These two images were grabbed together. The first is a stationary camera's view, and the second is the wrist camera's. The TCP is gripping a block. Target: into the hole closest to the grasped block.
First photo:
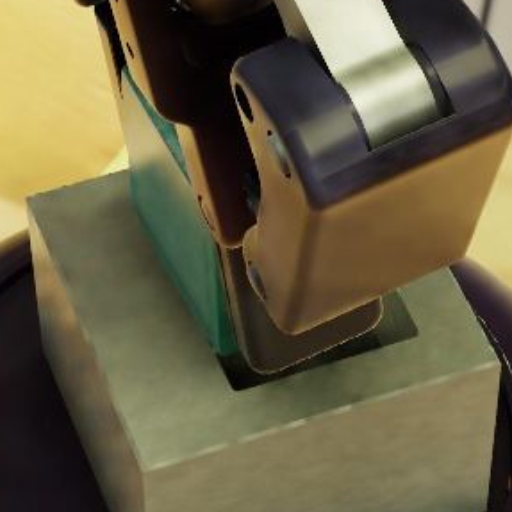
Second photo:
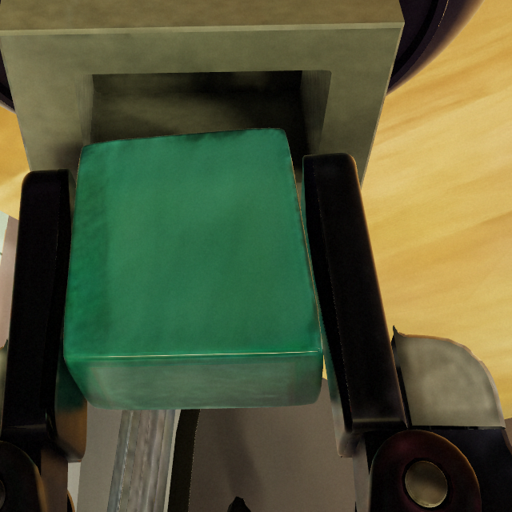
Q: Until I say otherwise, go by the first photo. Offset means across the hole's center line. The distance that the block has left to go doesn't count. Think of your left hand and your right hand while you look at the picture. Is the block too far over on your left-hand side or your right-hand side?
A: It's too far over on the left-hand side.

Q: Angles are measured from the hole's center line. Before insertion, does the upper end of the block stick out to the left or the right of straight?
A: left

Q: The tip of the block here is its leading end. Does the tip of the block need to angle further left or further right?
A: Further left

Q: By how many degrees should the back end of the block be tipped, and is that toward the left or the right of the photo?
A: 3°, toward the right.

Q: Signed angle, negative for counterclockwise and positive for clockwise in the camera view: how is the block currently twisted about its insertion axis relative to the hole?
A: -6°

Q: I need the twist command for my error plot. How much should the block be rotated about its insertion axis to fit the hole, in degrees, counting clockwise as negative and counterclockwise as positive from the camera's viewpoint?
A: -6°

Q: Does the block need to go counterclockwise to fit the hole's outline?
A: No
